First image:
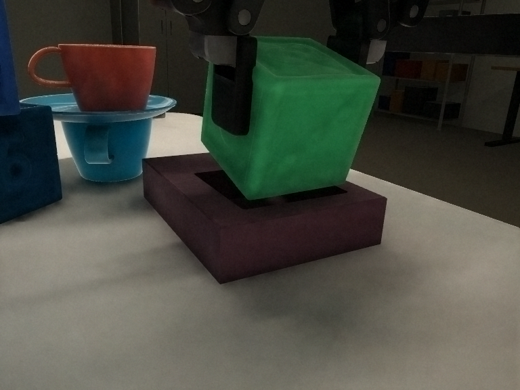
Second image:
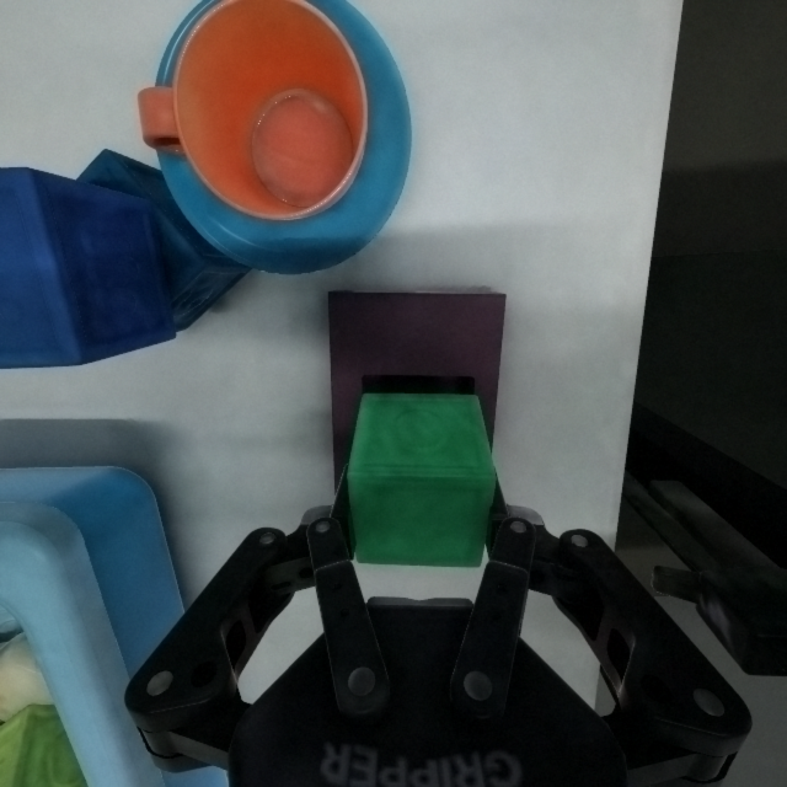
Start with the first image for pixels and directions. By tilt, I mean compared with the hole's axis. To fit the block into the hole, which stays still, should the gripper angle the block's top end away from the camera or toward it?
Angle the top end 15 degrees away from the camera.

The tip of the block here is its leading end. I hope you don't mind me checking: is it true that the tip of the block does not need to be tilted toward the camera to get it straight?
No

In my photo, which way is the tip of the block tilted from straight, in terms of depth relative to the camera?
Away from the camera

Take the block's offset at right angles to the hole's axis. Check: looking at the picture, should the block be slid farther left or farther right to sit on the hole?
Farther left

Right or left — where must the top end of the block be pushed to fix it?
It must be pushed to the left.

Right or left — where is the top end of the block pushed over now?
It is pushed over to the right.

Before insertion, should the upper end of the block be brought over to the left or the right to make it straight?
left
